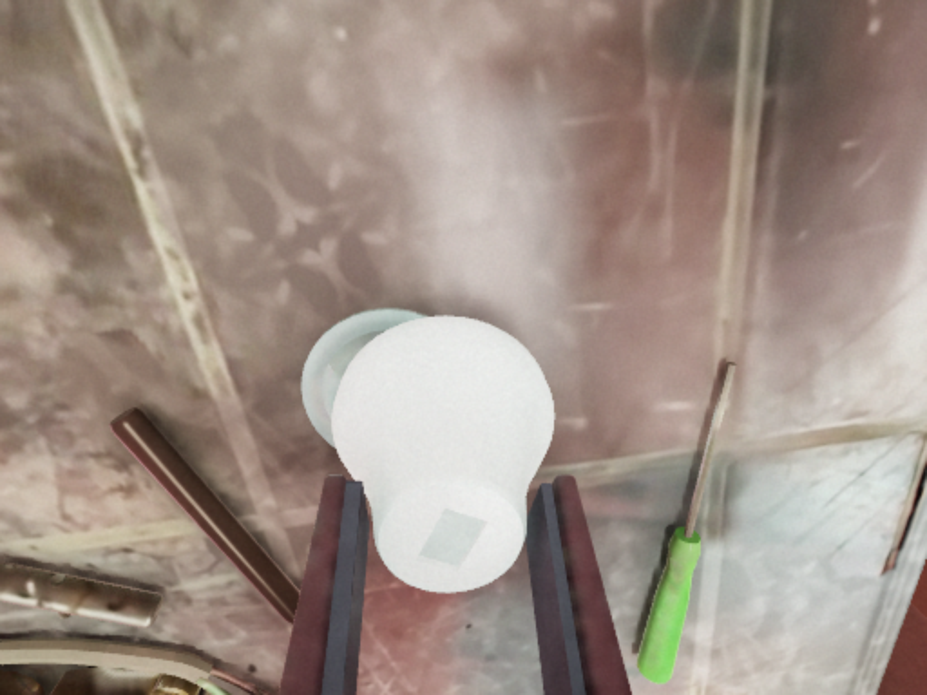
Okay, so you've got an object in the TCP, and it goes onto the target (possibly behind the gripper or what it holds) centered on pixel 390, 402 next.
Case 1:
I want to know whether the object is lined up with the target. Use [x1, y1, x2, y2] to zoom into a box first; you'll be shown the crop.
[270, 220, 660, 610]
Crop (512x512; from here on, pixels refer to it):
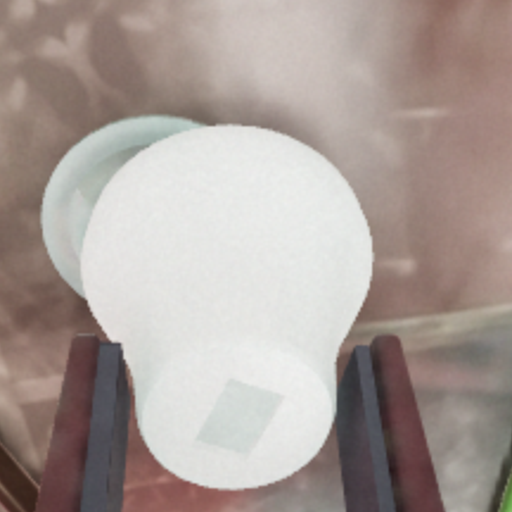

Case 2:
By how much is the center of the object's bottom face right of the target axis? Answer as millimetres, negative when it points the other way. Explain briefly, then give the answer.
Leading end at [227, 250], target at [157, 239]
Gap along the axis ≈ 2.6 mm
Pushed straight on, it lands at [227, 244]
Its miss has a component of 69.8 px right
Scale that way ≈ 4.72 px/mm
Offset = 69.8 / 4.72 = 14.8 mm
So: +14.8

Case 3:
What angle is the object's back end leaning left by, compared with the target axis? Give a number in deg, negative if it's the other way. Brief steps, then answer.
Leading end at [227, 250]
30 mm back along its center line: [233, 345]
If it were straight, that would be at [232, 341]
The difference has a component of 1.6 px right
At about 5.88 px/mm, that's 1.6 / 5.88 = 0.3 mm
Its back end leans asin(0.3 / 30) = 1° that way, so its leading end points left
So: -1
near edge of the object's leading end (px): [237, 122]
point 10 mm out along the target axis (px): [154, 264]
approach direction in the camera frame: [-0.06, -0.40, 0.92]
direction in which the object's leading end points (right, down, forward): [-0.07, -0.42, 0.91]
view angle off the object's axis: 32 degrees
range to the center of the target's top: 14.5 cm
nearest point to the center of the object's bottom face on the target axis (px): [156, 245]
